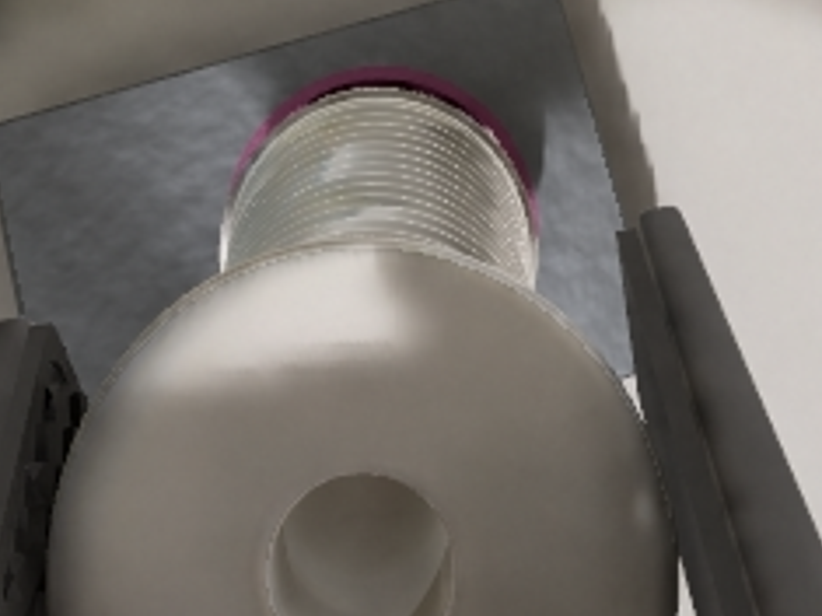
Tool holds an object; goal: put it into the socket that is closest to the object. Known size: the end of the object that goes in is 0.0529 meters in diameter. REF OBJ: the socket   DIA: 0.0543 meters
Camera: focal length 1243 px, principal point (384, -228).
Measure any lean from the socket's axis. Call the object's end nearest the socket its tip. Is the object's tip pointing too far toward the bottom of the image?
No
